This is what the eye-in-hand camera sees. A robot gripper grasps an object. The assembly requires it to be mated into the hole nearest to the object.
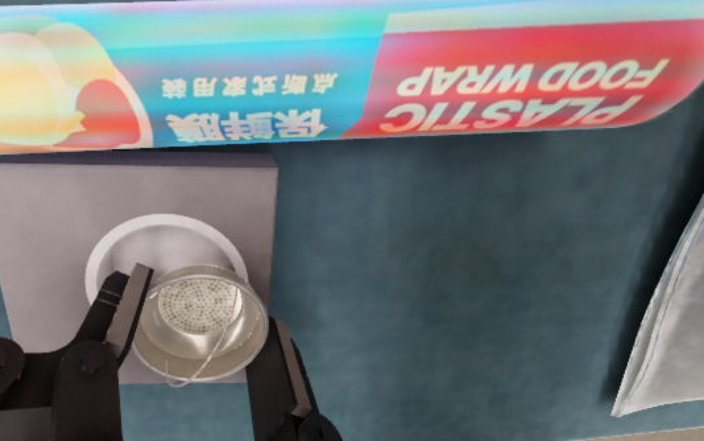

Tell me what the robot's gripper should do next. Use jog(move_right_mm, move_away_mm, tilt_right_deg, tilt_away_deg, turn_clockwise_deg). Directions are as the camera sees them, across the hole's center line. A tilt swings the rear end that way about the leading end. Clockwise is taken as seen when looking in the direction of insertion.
jog(-14.4, -3.3, -3, -2, 0)
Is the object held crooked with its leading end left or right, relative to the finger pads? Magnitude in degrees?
left, 0.5°
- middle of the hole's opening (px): (168, 288)
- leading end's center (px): (200, 303)
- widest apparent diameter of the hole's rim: 142 px
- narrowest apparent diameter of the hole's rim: 119 px
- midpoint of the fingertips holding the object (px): (202, 316)
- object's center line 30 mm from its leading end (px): (198, 370)
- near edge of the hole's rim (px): (179, 225)
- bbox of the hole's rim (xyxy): [96, 224, 237, 344]
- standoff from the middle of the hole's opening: 1.4 mm
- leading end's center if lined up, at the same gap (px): (167, 290)
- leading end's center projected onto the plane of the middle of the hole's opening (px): (201, 300)
